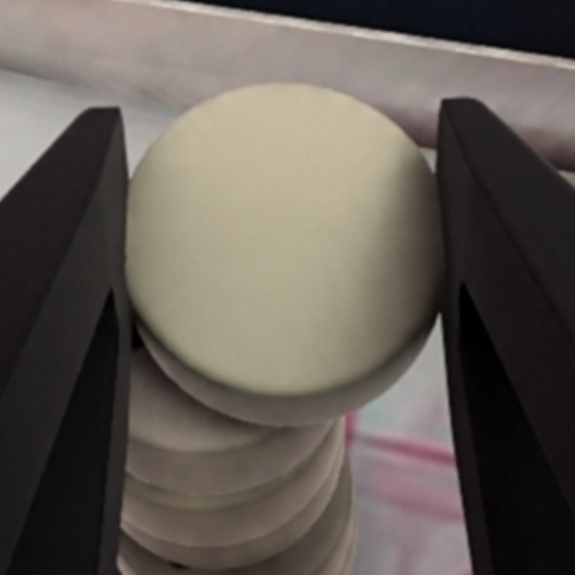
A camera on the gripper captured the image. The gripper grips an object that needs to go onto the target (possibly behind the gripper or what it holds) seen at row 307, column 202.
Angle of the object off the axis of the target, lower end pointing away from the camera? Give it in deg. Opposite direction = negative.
10
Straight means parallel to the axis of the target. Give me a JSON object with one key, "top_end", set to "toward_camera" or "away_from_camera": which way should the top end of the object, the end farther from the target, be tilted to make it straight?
{"top_end": "away_from_camera"}
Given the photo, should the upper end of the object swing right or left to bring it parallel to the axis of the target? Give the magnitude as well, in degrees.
Right, 1°
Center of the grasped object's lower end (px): [283, 273]
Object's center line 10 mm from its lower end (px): [282, 230]
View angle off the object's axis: 19°
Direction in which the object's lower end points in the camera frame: [0.08, 0.48, 0.87]
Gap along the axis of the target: 6 mm
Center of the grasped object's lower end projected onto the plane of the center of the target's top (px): [284, 306]
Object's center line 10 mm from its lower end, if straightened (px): [282, 211]
